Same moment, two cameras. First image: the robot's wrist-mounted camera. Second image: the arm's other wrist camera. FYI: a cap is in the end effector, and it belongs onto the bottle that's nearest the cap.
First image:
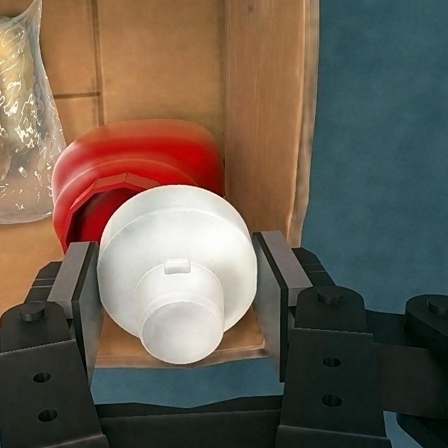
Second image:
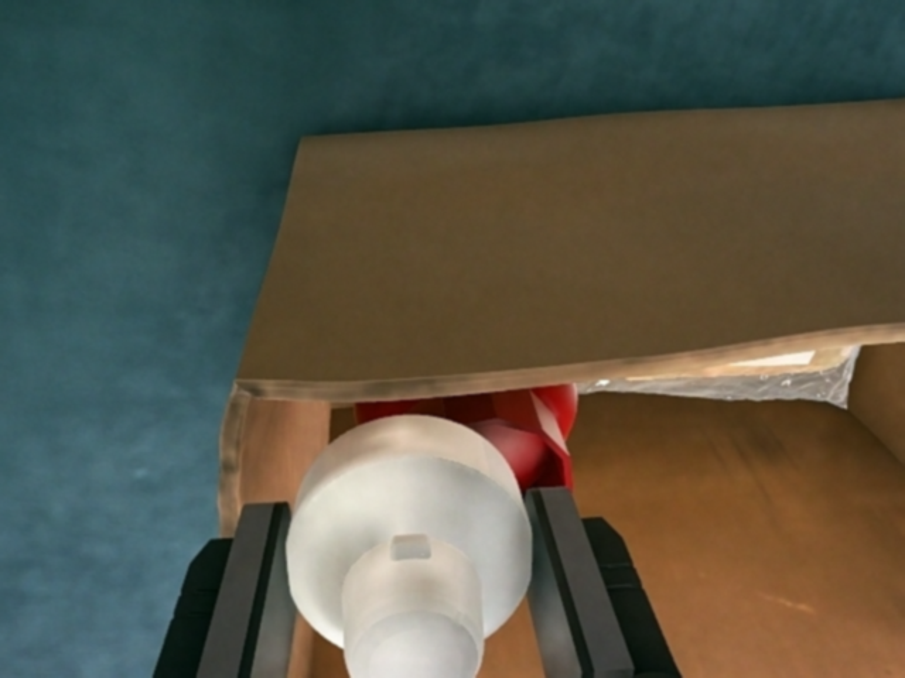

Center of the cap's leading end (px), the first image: [175, 252]
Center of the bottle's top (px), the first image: [122, 243]
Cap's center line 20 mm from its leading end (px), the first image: [178, 294]
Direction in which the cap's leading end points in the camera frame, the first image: [-0.01, -0.48, 0.88]
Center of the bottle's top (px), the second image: [484, 491]
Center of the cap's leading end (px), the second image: [409, 515]
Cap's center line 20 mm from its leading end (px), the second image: [412, 587]
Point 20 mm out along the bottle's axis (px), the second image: [501, 573]
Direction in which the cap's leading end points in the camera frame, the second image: [-0.08, -0.34, 0.94]
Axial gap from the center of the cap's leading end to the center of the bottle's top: 6 mm
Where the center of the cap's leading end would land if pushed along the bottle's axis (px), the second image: [407, 491]
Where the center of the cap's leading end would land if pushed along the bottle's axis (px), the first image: [175, 245]
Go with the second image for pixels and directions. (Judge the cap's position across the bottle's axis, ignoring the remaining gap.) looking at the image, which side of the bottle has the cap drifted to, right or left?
left
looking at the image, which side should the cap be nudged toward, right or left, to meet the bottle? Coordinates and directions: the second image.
right
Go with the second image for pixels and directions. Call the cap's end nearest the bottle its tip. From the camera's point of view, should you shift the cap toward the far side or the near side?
The far side
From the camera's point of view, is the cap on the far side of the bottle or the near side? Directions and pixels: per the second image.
The near side
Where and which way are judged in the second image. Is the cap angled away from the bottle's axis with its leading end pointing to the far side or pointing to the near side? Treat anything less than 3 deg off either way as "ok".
Far side
